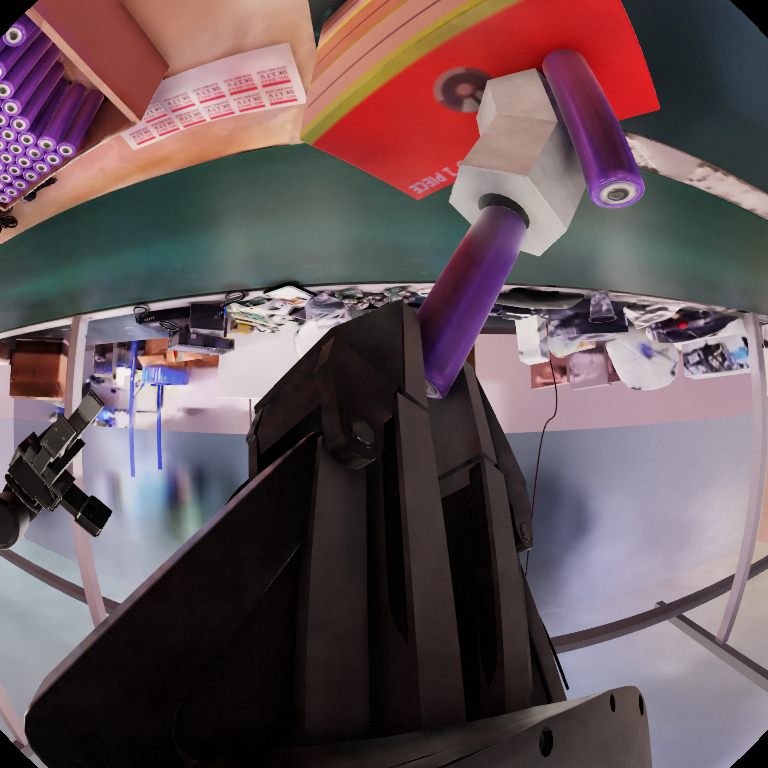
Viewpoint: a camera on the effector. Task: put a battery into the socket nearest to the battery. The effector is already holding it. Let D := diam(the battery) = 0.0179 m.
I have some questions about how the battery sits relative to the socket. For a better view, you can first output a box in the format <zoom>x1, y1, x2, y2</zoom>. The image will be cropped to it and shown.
<zoom>390, 120, 650, 380</zoom>
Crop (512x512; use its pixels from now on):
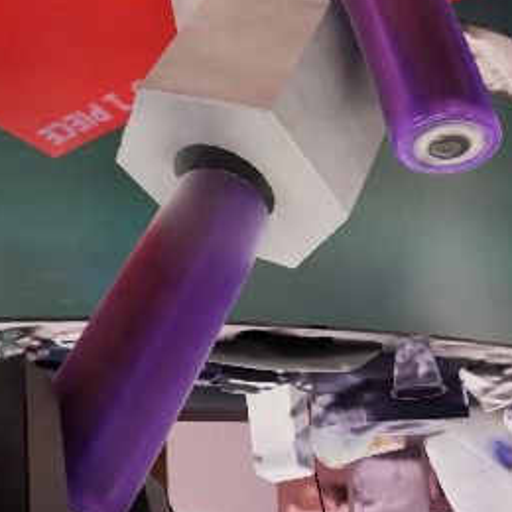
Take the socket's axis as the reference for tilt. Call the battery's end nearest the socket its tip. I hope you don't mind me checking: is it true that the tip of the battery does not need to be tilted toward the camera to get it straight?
No
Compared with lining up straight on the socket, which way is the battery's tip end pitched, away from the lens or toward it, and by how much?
Away from the lens, 12°
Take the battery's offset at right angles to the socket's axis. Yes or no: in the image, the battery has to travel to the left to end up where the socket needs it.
Yes
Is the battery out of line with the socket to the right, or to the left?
right
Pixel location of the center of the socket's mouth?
(223, 184)
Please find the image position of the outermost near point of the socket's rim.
(239, 155)
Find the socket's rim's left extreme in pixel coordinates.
(174, 156)
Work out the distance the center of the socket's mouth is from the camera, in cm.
12.8 cm
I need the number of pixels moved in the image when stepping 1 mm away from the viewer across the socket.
3.2
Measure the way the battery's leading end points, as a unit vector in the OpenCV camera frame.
[0.50, -0.83, 0.24]
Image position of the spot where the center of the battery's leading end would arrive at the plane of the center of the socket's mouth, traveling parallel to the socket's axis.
(229, 194)
